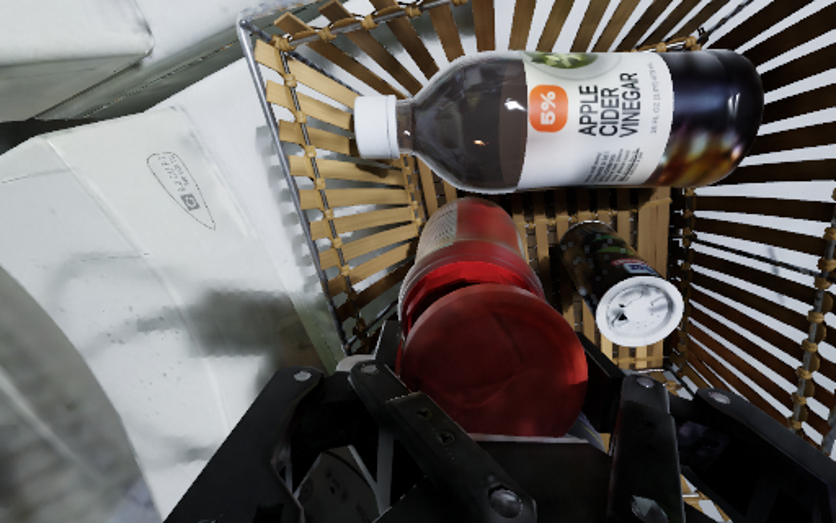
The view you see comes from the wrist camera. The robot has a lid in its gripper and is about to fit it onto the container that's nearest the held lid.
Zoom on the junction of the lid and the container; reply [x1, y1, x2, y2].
[330, 160, 650, 480]
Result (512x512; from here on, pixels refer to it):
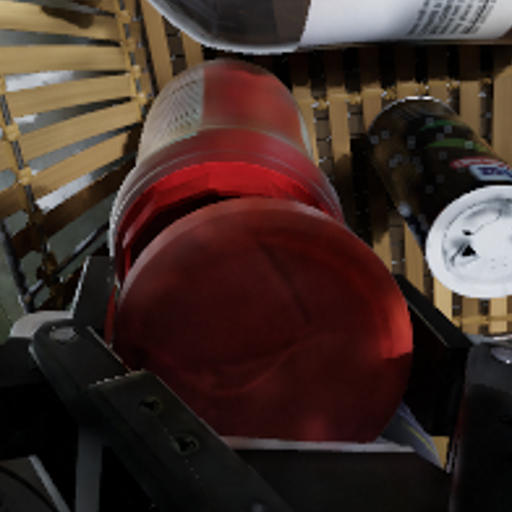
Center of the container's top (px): (225, 287)
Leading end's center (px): (253, 332)
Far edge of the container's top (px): (229, 372)
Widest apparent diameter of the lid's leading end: 280 px
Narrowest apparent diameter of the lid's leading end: 260 px
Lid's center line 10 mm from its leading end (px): (261, 352)
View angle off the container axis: 35 deg
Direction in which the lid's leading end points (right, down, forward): [0.01, -0.17, 0.99]
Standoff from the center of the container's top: 20.7 mm
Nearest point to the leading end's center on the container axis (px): (225, 338)
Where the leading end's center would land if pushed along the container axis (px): (250, 281)
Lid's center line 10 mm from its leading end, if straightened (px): (255, 362)
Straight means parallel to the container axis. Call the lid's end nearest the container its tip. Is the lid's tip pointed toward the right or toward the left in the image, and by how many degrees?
Toward the left, 8°
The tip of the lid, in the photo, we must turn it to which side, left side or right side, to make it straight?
right
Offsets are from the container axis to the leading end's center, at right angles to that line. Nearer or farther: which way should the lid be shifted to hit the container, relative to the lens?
Farther
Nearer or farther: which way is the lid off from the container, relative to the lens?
Nearer
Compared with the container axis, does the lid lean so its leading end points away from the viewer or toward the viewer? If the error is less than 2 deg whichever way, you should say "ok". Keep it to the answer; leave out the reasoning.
Away
